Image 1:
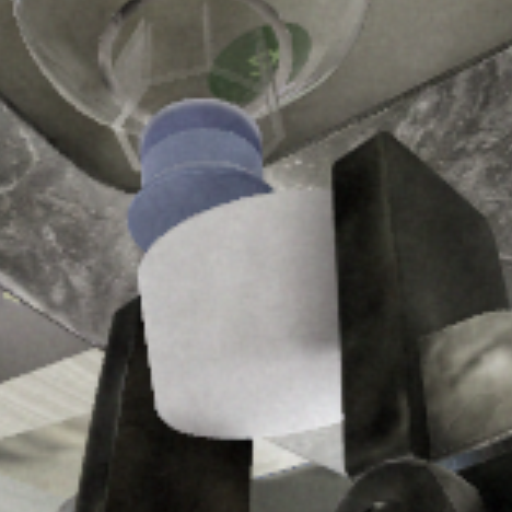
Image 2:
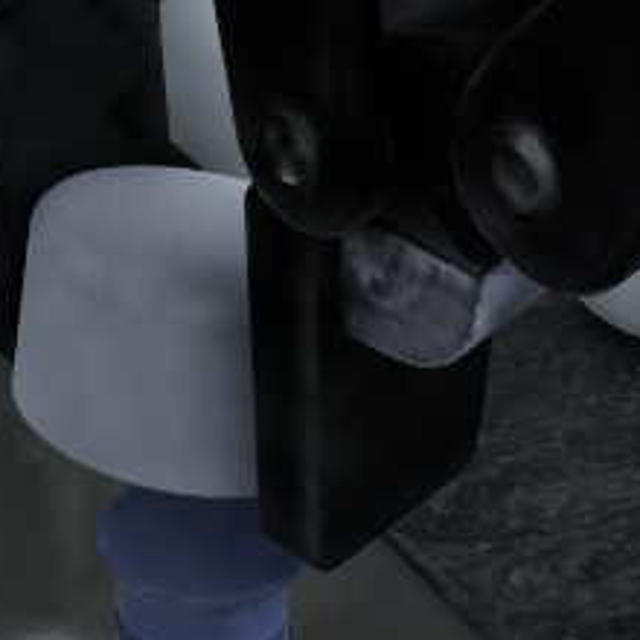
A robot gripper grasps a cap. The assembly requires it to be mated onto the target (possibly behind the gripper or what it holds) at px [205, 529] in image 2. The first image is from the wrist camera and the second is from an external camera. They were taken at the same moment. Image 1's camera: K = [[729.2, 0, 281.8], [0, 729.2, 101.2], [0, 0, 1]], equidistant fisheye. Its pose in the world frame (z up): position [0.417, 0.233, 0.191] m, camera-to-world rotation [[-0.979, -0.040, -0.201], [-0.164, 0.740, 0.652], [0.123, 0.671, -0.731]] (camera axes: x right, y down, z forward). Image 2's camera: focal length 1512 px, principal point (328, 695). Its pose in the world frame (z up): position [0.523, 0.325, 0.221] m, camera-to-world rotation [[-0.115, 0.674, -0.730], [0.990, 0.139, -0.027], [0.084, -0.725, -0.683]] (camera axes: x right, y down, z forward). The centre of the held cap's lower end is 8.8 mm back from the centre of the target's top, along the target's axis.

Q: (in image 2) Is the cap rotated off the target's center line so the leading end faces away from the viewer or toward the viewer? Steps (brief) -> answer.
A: If it were straight, the cap would be seen about 57° from end-on
It's seen about 62° from end-on
Its rear end leans 62 - 57 = 5° away from the viewer, so its leading end points toward the viewer
Answer: Toward
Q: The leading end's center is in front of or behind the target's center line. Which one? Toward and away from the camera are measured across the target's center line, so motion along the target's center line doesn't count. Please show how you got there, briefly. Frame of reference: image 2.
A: Image 2: leading end at (181, 407), target at (205, 529)
Image 1: leading end at (270, 262), target at (205, 224)
Let g be the gap along the axis, d the offset away from image 2's camera, and s the offset to the right in image 2
s ≈ -2.6 mm
In image 2 it looks 11.5 mm out along the axis: 0.8 g + 0.6 d + 0.01 s = 11.5
In image 1 it looks 7.4 mm across the axis (right is positive): 1.0 d + 0.03 s = 7.4
Solving: g = 8.8 mm, d = 7.5 mm
Answer: Behind
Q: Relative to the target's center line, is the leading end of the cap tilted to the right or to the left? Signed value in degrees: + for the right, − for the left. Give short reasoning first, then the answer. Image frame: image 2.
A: Leading end at (181, 407)
10 mm back along its center line: (198, 312)
If it were straight, that would be at (183, 314)
The difference has a component of 14.4 px to the right
At about 10.98 px/mm, that's 14.4 / 10.98 = 1.3 mm
Its rear end leans asin(1.3 / 10) = 7° that way, so its leading end points to the left
Answer: -7
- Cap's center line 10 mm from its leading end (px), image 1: (286, 338)
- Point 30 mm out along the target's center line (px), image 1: (223, 440)
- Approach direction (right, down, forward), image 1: [-0.12, -0.67, 0.73]
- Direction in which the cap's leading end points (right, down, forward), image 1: [-0.19, -0.75, 0.63]
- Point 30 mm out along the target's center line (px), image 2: (215, 240)
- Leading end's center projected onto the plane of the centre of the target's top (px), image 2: (180, 482)
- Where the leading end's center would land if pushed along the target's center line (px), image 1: (262, 207)
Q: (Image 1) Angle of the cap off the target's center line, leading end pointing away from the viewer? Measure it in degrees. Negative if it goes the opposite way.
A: -8
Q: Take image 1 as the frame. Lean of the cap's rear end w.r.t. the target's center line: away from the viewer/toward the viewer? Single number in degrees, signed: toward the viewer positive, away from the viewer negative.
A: -8
